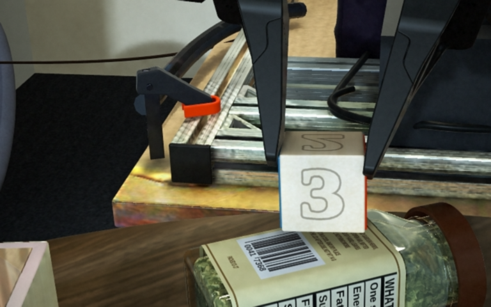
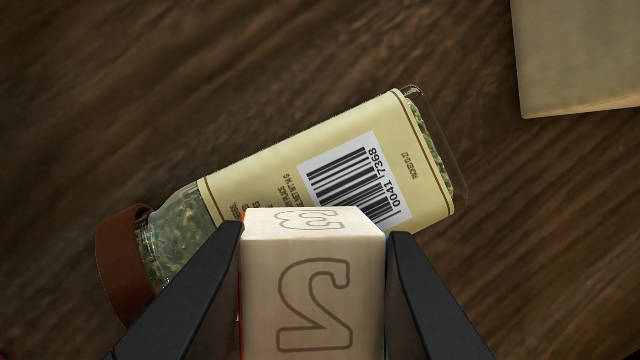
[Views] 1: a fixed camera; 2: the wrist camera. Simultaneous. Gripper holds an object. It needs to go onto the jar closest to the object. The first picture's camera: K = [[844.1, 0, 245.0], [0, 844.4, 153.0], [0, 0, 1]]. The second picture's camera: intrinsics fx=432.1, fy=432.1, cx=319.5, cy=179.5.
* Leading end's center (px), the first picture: (323, 217)
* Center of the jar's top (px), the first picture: (320, 245)
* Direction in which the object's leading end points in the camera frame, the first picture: [0.03, 0.95, 0.32]
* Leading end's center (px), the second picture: (302, 259)
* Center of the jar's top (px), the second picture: (304, 209)
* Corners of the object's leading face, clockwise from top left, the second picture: (243, 207), (360, 205), (358, 308), (245, 313)
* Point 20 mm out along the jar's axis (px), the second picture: (308, 215)
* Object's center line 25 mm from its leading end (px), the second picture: (310, 295)
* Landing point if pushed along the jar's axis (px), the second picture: (302, 256)
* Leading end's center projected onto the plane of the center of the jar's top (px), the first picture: (323, 226)

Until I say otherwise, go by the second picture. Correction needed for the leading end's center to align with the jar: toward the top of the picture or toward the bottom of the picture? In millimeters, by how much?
Up, 13.5 mm

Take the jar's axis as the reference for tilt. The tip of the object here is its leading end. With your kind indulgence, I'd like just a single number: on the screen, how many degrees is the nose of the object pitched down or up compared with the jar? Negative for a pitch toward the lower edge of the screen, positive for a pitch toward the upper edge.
+6.9°

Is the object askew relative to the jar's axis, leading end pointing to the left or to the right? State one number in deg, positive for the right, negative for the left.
-0.8

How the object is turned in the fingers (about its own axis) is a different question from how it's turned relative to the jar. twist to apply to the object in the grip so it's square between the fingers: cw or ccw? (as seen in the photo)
cw
